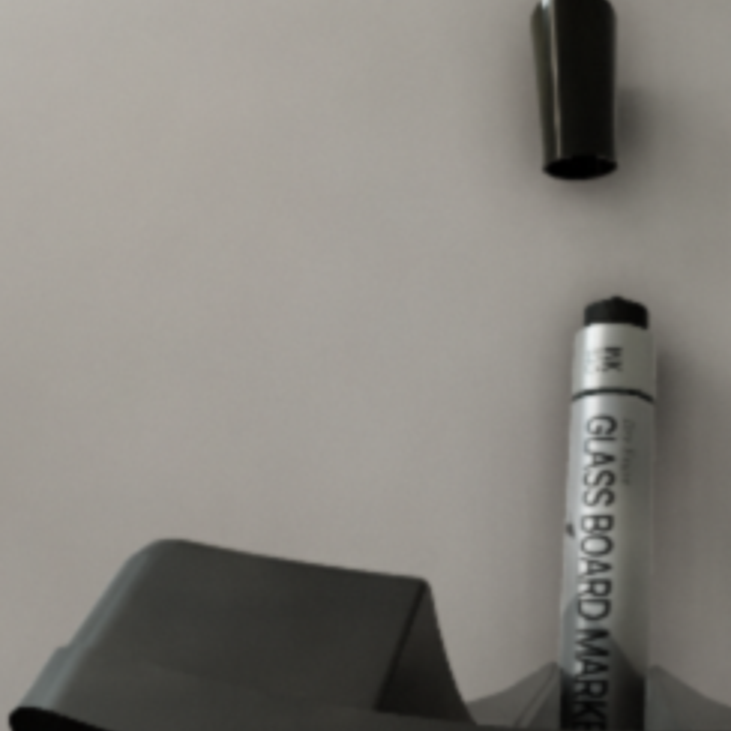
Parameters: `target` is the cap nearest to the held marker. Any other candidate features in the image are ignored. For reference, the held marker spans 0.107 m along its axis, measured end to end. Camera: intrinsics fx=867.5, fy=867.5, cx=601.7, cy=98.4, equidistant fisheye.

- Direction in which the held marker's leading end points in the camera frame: [0.04, -0.78, 0.62]
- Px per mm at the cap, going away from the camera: 1.6
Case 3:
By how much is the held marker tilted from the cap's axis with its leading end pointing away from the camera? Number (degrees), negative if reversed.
+14
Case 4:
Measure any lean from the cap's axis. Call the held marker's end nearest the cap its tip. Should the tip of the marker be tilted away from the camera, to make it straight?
No
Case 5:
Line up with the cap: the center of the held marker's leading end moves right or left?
Left
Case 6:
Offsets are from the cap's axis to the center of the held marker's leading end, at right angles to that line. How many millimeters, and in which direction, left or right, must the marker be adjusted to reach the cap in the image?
6.2 mm, left
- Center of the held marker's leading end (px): (616, 296)
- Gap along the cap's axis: 27.7 mm
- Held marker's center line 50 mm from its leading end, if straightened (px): (631, 538)
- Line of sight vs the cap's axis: 70°
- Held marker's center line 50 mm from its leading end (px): (608, 536)
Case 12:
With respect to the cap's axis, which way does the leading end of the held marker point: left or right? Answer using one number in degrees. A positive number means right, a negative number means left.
+5
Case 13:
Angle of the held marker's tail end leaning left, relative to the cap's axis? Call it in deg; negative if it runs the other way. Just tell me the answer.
+5
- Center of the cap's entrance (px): (580, 168)
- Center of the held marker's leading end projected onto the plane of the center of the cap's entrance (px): (609, 170)
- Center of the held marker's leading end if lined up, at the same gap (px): (586, 295)
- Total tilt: 15°
